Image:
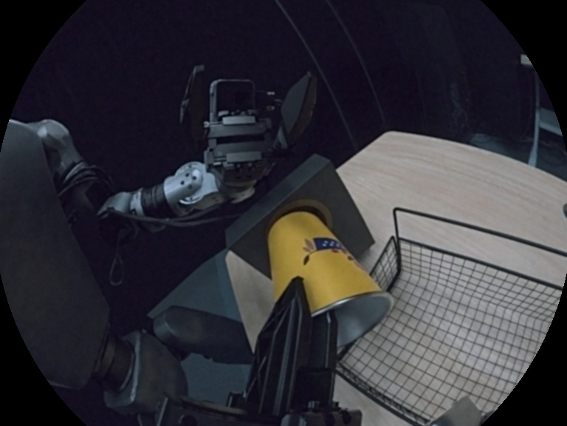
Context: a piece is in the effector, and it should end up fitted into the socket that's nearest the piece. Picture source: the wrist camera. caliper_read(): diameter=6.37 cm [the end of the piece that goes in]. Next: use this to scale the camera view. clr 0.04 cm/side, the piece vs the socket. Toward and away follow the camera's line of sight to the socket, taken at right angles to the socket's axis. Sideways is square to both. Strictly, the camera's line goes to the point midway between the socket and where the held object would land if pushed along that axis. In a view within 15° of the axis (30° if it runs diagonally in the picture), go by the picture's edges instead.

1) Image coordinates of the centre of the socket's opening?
[300, 232]

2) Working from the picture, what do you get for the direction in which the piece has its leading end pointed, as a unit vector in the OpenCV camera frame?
[-0.22, -0.51, 0.83]

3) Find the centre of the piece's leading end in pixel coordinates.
[295, 235]

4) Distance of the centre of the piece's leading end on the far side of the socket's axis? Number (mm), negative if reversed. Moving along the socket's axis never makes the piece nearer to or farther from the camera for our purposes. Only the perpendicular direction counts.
-6

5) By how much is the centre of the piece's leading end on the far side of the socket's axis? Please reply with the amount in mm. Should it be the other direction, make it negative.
-6

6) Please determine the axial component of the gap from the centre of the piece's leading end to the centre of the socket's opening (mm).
7

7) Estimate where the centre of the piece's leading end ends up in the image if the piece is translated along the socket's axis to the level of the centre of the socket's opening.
[293, 231]

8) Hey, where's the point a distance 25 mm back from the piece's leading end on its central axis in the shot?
[302, 250]

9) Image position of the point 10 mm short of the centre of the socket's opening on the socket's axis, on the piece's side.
[304, 237]

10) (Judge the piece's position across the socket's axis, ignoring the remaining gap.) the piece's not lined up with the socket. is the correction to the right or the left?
to the right

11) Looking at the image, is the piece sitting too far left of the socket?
Yes

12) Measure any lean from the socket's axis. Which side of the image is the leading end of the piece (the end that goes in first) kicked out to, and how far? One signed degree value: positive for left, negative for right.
-5°

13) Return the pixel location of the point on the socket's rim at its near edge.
[287, 211]

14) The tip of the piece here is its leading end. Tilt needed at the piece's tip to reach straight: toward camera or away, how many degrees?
Away, 2°

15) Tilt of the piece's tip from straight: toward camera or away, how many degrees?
Toward, 2°

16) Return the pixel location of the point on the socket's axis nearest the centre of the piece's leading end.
[303, 236]
